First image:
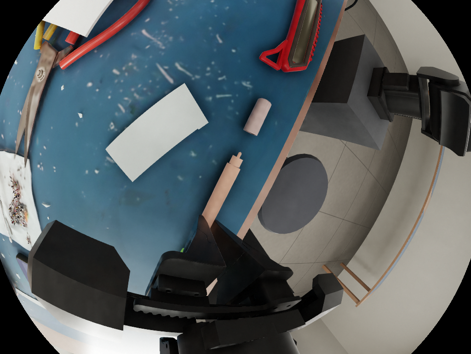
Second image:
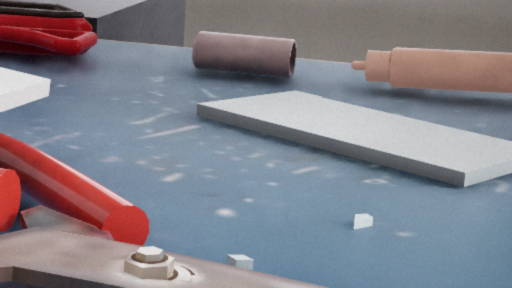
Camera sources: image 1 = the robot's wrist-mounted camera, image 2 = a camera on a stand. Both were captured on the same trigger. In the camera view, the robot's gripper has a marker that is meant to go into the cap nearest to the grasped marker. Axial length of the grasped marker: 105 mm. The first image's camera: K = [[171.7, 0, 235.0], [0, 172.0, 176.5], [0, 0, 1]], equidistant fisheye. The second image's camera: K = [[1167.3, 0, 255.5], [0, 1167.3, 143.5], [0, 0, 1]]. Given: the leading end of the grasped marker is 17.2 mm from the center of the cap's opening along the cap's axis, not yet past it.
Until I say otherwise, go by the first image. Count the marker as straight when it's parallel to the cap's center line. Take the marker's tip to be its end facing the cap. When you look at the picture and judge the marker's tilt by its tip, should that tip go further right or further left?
The tip should go further left.
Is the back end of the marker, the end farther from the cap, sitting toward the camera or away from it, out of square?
Toward the camera
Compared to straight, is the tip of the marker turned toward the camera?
No
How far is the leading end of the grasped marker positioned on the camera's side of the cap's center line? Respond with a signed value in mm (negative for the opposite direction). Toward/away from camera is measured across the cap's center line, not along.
-0.2
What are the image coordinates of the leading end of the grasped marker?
(240, 152)
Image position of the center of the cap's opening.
(249, 132)
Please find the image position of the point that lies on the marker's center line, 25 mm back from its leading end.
(226, 180)
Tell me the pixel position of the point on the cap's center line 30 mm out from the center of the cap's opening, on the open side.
(233, 166)
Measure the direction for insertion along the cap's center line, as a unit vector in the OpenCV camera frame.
[0.42, -0.89, -0.18]
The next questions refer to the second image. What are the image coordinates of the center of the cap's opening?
(292, 58)
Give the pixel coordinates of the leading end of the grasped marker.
(351, 65)
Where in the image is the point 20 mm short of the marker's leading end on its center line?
(420, 68)
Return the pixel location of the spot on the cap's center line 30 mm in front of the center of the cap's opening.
(395, 68)
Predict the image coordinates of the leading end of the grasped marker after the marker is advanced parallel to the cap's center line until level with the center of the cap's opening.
(292, 59)
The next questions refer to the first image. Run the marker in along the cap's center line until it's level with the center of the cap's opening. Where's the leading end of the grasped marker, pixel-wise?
(249, 132)
